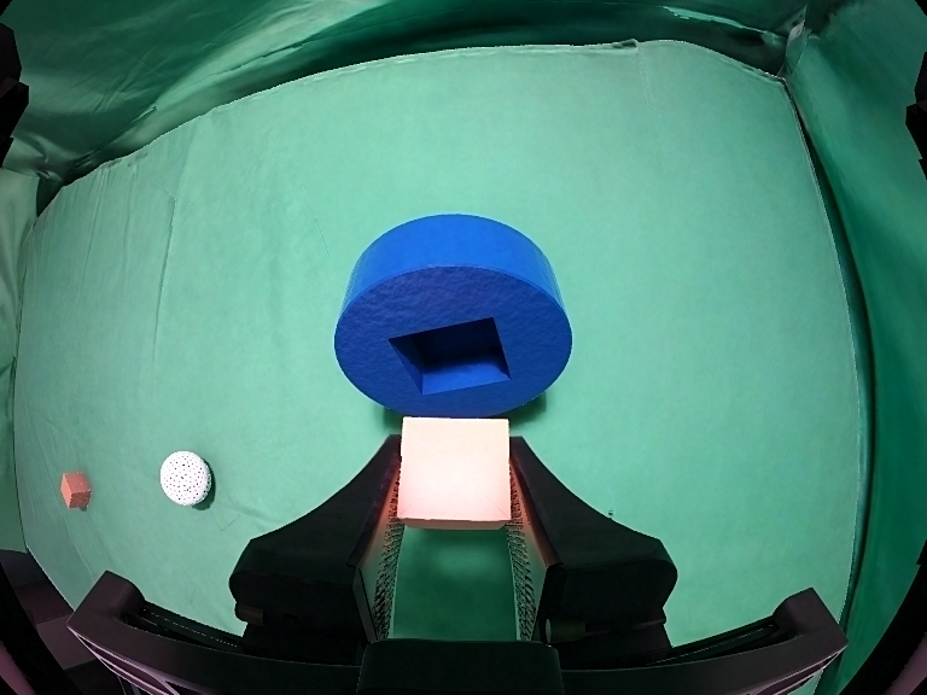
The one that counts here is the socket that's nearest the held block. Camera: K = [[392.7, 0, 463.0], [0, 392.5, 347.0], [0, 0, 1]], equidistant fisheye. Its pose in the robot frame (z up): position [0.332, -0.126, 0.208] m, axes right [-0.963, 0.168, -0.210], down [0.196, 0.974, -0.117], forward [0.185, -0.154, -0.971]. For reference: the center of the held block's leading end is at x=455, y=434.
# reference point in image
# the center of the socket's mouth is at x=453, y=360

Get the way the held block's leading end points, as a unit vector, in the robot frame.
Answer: [-0.08, -0.91, -0.41]
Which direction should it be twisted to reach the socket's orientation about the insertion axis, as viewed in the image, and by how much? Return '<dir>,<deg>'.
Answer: counterclockwise,16
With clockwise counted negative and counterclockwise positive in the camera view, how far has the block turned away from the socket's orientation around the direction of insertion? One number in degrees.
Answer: -16°
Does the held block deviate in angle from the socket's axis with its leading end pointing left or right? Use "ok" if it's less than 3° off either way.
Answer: ok
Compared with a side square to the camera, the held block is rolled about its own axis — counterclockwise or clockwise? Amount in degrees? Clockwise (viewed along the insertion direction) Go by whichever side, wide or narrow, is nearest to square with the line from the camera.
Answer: 0°
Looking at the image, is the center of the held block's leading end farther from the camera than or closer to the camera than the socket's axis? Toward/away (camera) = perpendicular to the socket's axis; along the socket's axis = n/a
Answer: farther
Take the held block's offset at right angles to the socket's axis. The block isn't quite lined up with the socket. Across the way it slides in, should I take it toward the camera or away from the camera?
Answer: toward
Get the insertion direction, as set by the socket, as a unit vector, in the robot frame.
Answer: [0.00, -0.84, -0.54]
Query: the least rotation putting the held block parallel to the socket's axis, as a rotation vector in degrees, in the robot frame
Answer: [8, -3, 4]
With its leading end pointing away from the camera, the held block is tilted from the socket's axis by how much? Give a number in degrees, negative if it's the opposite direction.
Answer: -9
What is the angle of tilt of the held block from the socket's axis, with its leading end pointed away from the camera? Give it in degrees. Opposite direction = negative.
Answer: -9
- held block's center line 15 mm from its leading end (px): x=454, y=479
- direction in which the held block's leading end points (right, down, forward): [0.01, -0.85, 0.52]
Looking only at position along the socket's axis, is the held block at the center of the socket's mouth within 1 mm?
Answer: no
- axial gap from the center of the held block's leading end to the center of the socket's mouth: 28.2 mm
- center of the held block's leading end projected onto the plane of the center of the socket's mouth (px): x=454, y=366
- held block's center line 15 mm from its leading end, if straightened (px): x=456, y=477
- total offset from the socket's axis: 3.3 mm
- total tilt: 10°
